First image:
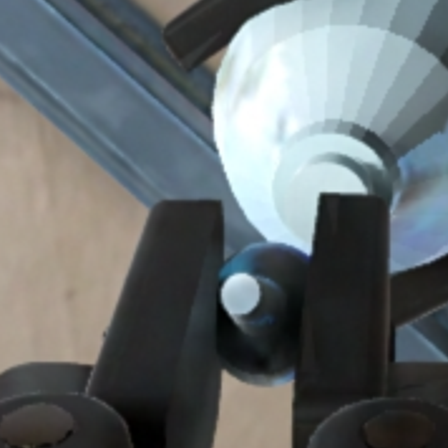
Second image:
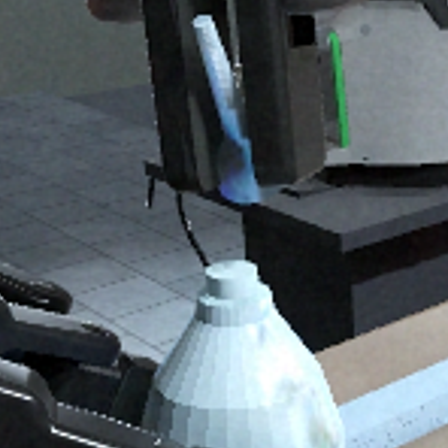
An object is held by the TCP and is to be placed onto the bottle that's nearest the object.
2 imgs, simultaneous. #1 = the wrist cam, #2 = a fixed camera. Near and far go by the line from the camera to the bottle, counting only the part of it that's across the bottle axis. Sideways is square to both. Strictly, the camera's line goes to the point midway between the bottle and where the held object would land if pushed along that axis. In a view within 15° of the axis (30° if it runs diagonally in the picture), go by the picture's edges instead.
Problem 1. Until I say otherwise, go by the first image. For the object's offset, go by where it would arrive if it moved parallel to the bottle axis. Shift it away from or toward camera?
Toward
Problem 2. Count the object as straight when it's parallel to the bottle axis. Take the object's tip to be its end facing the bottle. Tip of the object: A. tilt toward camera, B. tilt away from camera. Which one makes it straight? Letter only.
A
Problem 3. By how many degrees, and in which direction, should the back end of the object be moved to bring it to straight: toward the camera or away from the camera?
24°, away from the camera
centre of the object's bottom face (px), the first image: [268, 312]
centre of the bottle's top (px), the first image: [326, 205]
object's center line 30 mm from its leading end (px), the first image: [237, 288]
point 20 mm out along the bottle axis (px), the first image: [298, 272]
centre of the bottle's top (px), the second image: [231, 269]
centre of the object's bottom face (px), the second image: [254, 178]
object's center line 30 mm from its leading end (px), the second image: [206, 29]
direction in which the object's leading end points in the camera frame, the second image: [0.14, 0.67, 0.73]
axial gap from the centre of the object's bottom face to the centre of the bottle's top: 15.0 mm
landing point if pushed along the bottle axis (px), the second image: [260, 259]
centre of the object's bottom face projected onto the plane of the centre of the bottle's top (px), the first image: [291, 259]
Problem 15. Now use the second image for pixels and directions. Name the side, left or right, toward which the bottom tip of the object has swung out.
right
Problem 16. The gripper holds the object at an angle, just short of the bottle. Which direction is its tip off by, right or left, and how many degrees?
Right, 11 degrees
